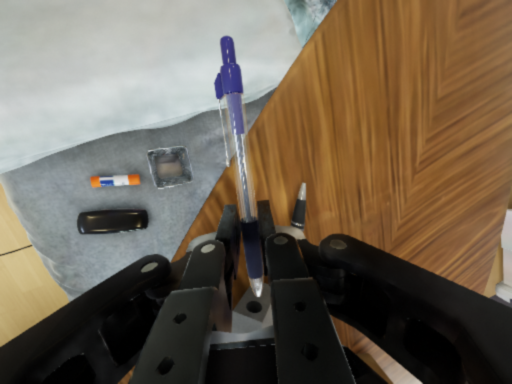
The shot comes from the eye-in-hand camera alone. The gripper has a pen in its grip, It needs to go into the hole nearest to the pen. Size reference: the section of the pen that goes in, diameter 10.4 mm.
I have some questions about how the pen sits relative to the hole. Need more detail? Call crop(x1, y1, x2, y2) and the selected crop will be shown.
crop(200, 220, 310, 330)
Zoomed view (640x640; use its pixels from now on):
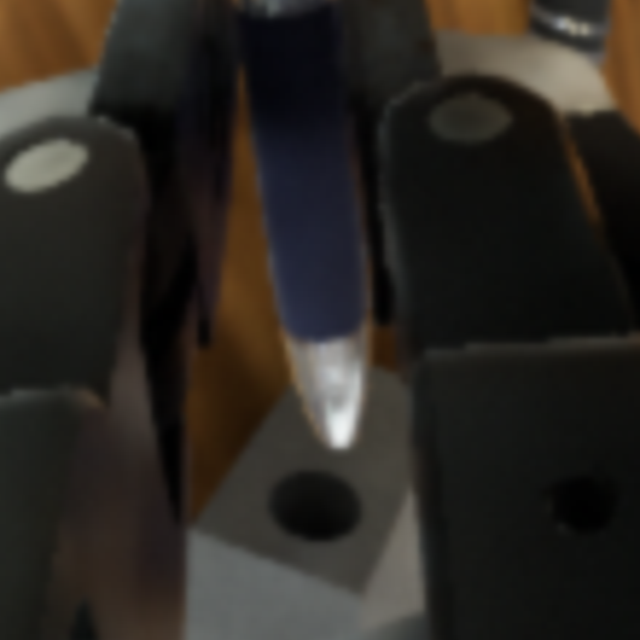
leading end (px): (339, 435)
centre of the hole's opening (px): (315, 504)
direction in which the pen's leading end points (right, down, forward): [0.10, 0.94, 0.33]
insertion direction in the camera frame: [-0.09, 0.98, 0.17]
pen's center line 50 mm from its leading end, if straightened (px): (381, 12)
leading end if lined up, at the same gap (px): (323, 418)
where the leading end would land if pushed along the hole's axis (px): (330, 522)
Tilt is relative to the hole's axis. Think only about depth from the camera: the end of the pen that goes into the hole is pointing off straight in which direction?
Away from the camera
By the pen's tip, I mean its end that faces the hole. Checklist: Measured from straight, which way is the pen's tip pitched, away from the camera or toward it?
The tip is pitched 10° away from the camera.
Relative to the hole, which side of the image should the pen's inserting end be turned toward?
Left
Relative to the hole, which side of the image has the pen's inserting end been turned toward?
Right
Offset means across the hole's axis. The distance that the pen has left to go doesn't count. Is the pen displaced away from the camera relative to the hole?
No
